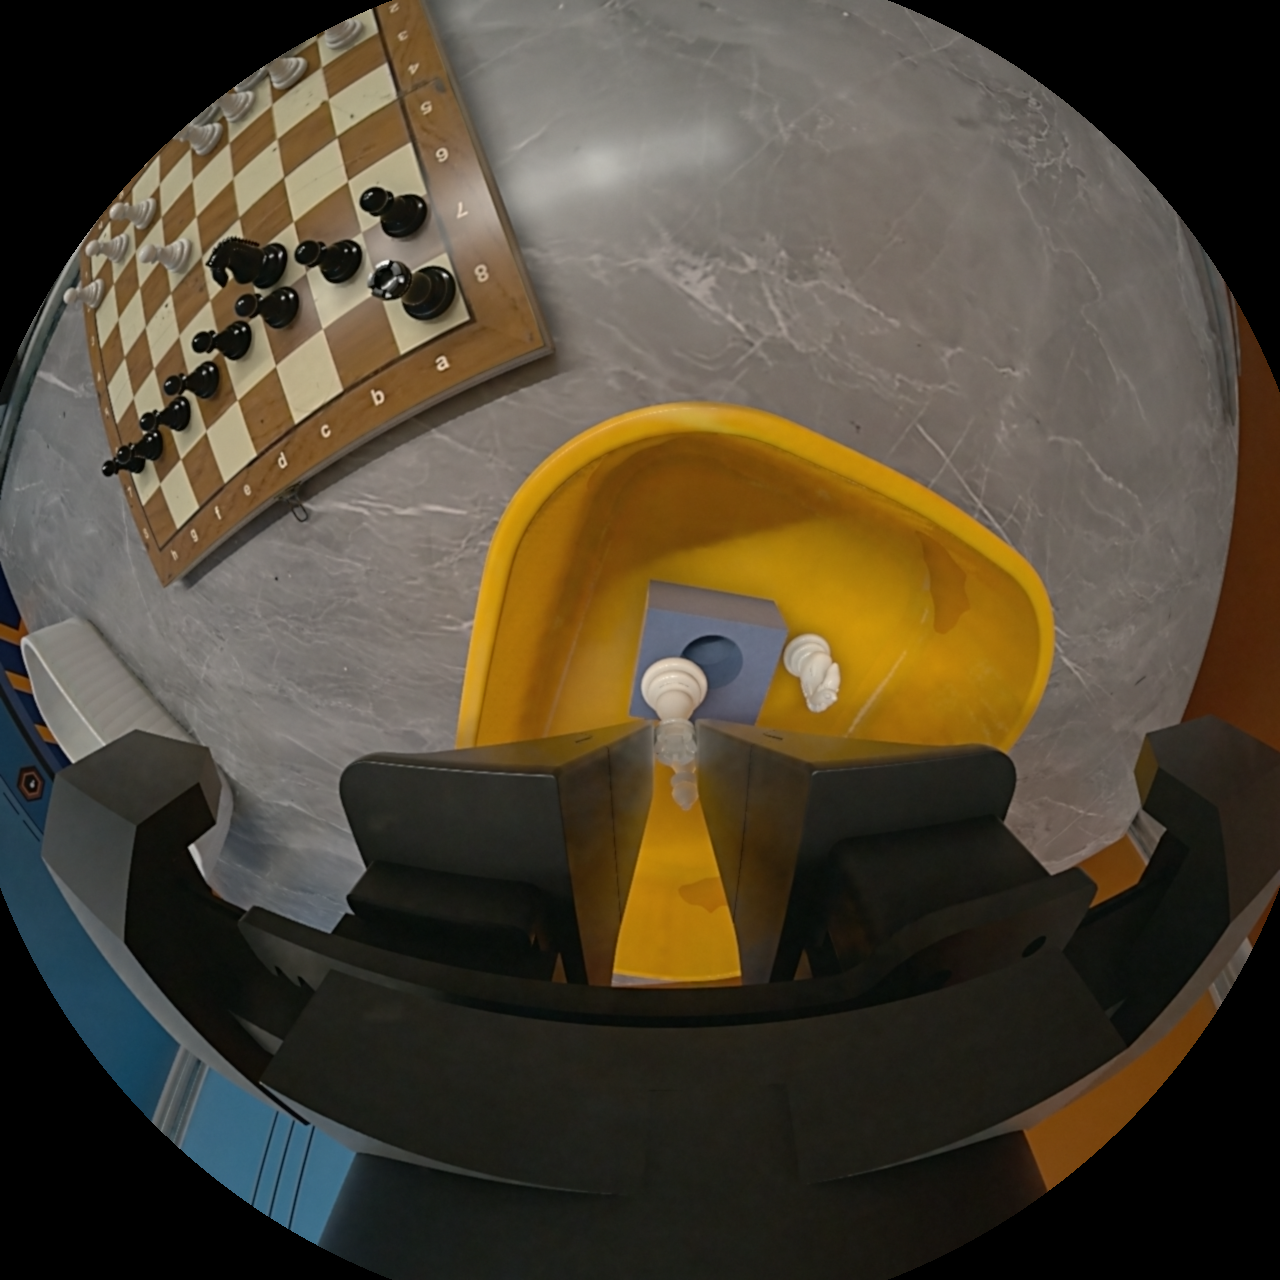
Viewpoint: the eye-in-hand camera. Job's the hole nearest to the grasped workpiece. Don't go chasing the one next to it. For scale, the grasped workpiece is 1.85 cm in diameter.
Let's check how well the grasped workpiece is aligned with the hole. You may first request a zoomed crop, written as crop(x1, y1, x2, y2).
crop(550, 510, 780, 740)
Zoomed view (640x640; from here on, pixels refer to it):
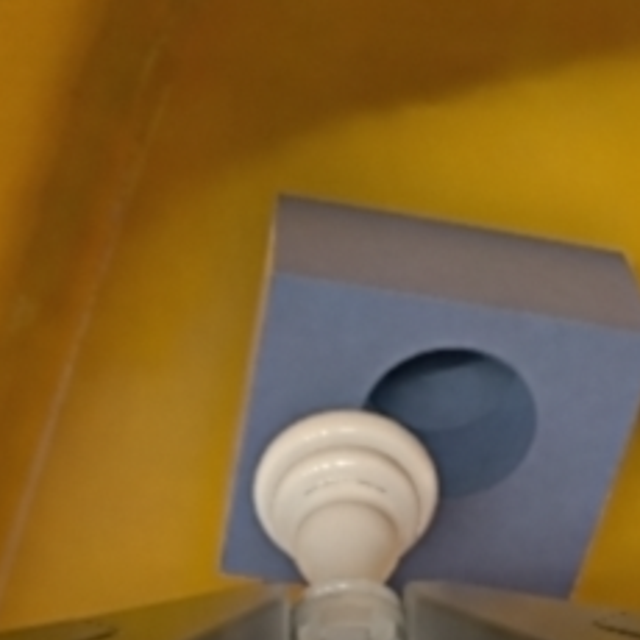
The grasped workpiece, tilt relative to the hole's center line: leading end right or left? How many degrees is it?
0 deg
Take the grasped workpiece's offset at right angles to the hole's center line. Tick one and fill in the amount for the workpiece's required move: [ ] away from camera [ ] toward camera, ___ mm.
Away from camera, 6.3 mm
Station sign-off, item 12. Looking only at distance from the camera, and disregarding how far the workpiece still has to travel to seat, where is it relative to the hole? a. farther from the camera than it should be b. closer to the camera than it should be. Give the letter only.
b
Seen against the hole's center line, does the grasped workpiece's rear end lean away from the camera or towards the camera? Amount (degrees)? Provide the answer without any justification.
0 deg
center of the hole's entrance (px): [448, 425]
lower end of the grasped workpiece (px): [345, 482]
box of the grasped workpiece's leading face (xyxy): [255, 406, 434, 553]
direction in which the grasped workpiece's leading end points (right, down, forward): [0.05, -0.49, 0.87]
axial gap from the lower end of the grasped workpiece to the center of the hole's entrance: 18.8 mm
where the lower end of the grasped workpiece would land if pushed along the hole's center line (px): [342, 390]
